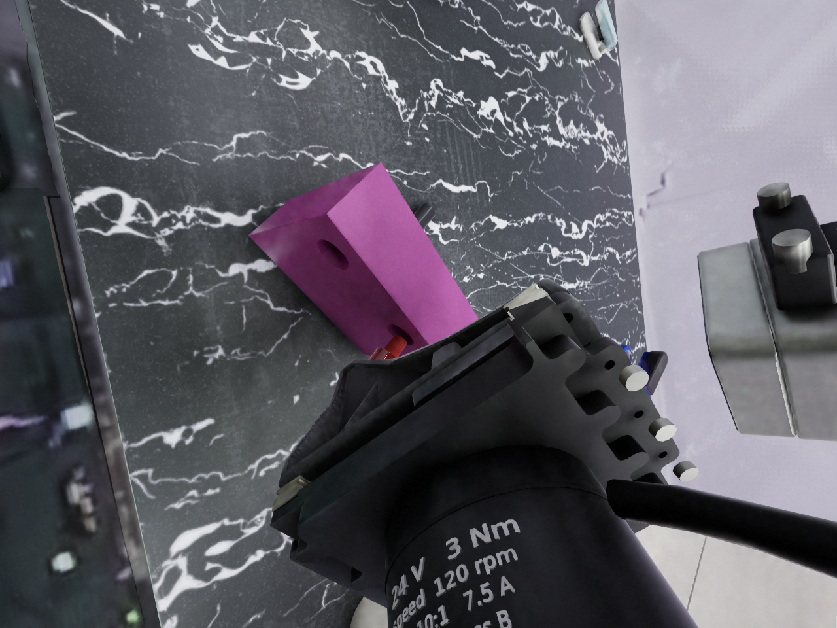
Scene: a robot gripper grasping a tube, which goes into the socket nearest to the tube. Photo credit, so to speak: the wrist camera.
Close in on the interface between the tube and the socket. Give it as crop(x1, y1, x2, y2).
crop(350, 290, 450, 390)
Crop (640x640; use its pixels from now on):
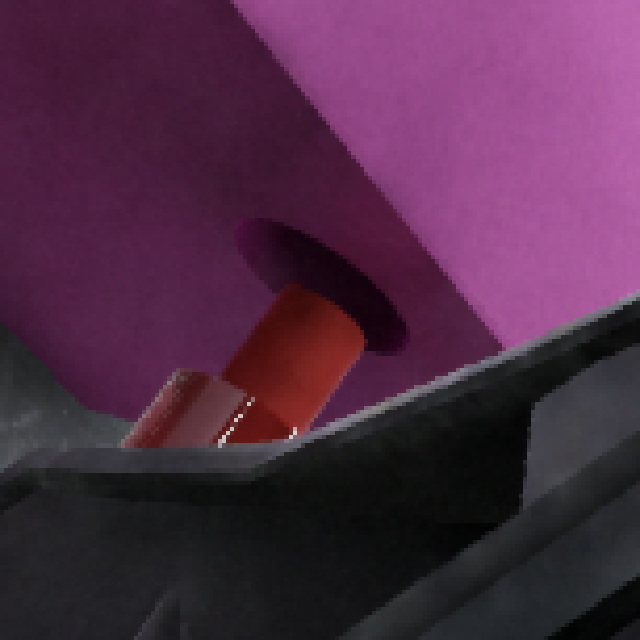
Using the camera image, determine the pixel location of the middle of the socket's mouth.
(320, 287)
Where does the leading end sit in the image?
(323, 318)
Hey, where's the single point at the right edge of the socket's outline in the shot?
(406, 349)
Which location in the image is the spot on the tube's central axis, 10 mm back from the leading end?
(260, 406)
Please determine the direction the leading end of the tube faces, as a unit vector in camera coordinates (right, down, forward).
[0.53, -0.73, 0.43]
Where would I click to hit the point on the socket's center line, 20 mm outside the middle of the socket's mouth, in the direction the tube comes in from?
(191, 461)
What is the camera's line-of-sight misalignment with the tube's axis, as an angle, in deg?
69.7°
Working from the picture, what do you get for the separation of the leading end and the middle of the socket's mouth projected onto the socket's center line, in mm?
3.4 mm
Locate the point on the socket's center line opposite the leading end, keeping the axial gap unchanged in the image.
(299, 315)
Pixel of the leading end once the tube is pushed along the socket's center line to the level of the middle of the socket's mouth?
(344, 288)
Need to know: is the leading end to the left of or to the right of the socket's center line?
right
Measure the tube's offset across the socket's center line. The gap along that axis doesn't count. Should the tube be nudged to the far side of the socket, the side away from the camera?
Yes
